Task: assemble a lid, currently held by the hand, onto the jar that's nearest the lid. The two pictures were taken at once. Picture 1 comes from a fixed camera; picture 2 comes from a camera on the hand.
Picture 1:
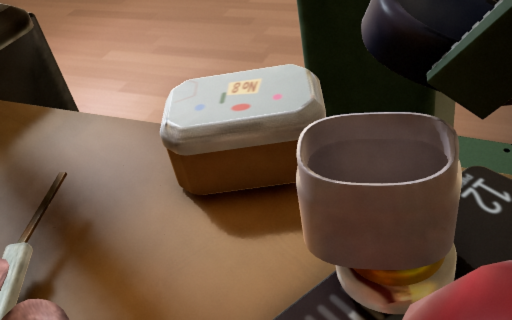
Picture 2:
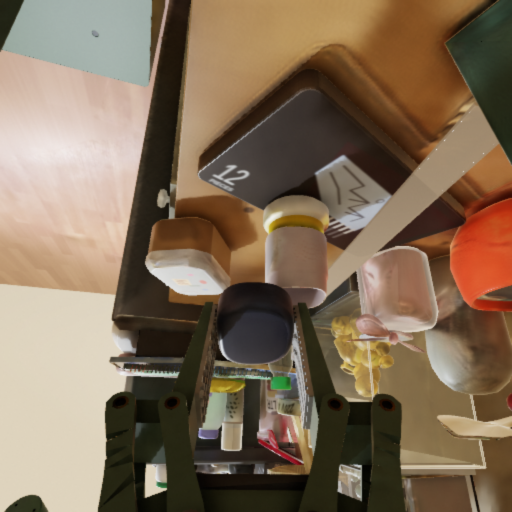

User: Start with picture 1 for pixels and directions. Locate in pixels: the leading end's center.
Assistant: (442, 57)
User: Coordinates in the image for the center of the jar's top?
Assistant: (375, 146)
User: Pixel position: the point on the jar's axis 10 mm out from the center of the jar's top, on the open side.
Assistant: (374, 122)
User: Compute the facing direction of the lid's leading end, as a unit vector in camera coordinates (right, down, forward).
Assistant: [-0.24, 0.68, 0.69]
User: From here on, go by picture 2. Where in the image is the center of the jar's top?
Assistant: (296, 299)
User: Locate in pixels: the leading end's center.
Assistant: (255, 315)
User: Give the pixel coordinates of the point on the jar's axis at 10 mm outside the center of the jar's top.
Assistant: (296, 313)
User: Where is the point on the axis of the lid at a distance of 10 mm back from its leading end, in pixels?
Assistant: (255, 329)
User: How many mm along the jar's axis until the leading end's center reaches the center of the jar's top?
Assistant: 17.7 mm
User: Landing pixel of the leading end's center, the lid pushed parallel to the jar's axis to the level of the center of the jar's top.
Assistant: (256, 287)
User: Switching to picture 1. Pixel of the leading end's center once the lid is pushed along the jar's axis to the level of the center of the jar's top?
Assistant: (439, 99)
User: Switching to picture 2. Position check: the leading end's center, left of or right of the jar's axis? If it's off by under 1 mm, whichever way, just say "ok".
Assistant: left
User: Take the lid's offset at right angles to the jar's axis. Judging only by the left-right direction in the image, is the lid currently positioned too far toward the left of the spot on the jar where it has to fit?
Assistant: Yes
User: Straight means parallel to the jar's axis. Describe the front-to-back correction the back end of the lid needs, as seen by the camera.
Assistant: Leaning away from the camera
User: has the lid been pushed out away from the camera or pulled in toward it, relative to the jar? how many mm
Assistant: pulled in toward the camera, 24.7 mm
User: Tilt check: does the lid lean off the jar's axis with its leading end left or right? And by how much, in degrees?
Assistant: 3 degrees left
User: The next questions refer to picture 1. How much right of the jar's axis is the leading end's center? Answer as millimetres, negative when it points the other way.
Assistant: +22.3
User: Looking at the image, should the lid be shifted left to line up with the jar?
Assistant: Yes
